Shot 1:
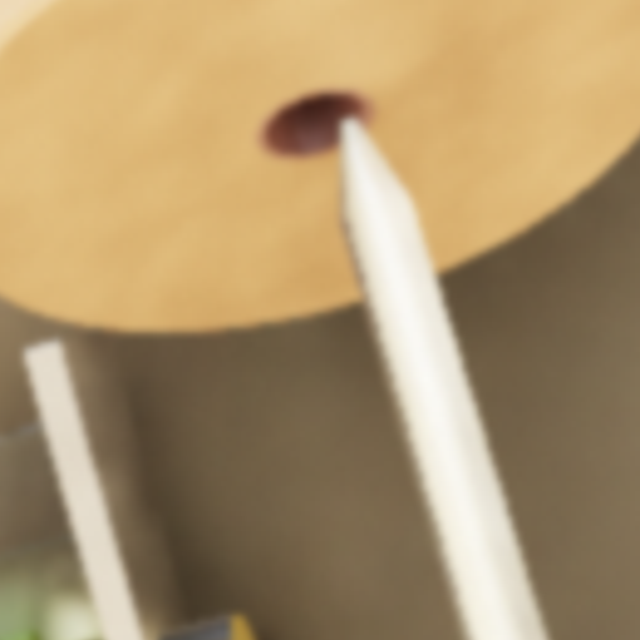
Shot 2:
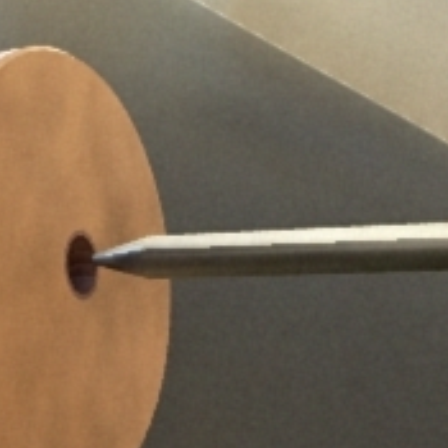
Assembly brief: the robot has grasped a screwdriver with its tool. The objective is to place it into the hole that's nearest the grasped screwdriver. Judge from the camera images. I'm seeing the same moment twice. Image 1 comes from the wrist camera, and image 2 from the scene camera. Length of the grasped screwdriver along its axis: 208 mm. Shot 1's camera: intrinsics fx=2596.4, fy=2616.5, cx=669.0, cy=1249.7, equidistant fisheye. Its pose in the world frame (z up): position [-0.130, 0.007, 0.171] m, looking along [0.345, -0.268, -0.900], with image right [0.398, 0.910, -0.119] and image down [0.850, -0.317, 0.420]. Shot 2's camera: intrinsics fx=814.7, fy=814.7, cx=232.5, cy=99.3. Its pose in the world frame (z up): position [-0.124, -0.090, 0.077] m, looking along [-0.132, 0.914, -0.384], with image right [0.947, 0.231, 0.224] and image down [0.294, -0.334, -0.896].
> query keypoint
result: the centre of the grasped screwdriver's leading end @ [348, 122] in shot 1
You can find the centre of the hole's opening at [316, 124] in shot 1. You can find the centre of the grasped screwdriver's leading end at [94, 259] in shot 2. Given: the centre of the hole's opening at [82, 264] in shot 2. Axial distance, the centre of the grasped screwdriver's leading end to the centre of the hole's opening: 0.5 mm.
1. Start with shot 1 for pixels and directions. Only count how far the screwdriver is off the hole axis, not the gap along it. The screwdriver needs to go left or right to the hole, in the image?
Left

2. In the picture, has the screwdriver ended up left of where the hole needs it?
No

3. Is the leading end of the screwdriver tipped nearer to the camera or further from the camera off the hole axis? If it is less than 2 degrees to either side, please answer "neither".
Nearer

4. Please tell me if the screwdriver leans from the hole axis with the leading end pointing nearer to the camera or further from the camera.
Nearer

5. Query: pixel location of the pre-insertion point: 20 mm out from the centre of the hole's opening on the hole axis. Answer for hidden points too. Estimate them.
[411, 432]

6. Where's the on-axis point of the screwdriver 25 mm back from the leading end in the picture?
[470, 527]

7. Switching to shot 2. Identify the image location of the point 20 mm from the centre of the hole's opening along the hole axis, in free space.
[278, 242]

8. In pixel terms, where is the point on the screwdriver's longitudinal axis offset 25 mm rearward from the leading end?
[344, 250]

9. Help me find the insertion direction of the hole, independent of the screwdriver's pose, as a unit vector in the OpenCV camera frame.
[-0.94, 0.16, 0.30]

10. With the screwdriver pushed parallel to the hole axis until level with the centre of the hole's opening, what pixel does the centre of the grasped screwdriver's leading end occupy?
[90, 260]

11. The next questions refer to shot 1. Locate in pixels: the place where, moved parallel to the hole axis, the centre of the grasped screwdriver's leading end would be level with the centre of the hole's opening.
[346, 115]
